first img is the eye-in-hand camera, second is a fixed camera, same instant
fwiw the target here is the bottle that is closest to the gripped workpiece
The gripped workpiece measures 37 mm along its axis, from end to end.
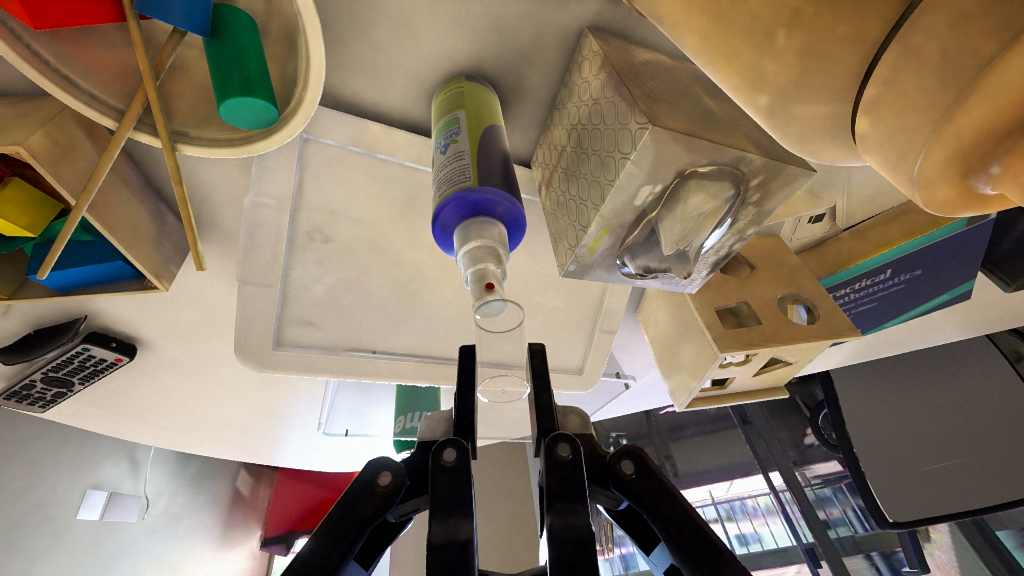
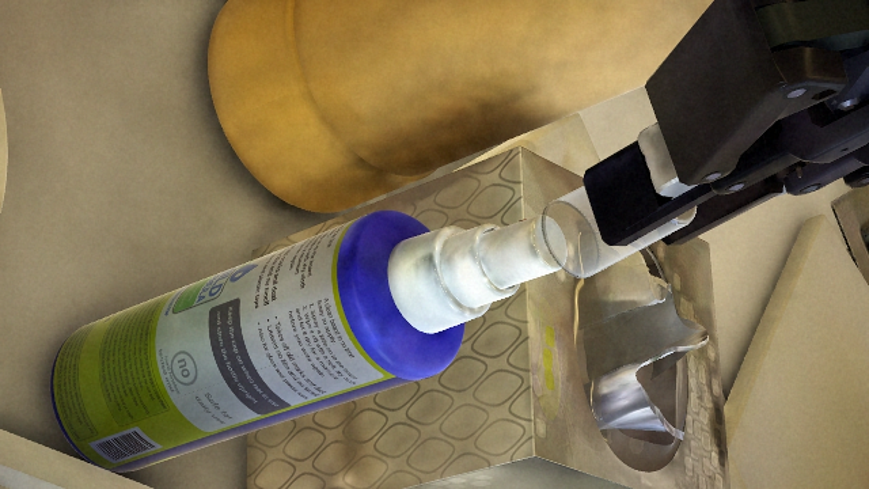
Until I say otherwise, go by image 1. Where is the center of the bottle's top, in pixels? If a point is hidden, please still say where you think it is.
(489, 309)
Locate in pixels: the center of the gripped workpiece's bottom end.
(499, 316)
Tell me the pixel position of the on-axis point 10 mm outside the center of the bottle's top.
(491, 328)
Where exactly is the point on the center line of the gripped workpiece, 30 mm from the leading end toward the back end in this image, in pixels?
(502, 375)
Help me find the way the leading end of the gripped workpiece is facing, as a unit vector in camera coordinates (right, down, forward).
[-0.07, -0.71, 0.71]
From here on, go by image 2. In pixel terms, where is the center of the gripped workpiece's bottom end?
(570, 239)
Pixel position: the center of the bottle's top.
(550, 241)
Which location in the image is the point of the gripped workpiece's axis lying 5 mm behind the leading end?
(583, 232)
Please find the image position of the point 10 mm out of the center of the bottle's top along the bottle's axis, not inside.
(579, 231)
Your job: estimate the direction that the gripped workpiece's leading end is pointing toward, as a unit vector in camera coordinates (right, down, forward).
[-0.68, 0.37, 0.63]
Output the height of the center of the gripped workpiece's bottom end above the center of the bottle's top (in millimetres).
3.9 mm
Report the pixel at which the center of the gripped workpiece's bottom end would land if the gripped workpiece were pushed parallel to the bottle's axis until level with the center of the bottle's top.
(559, 243)
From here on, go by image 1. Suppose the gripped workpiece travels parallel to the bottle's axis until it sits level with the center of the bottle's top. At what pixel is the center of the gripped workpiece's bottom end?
(498, 309)
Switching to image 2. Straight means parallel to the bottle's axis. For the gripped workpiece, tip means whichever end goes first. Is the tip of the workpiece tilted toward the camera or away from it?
away
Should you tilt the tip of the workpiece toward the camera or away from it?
toward
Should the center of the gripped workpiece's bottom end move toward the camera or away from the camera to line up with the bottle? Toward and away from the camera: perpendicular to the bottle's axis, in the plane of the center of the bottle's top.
toward
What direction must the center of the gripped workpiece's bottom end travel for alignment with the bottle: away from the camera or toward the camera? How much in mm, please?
toward, 3.7 mm
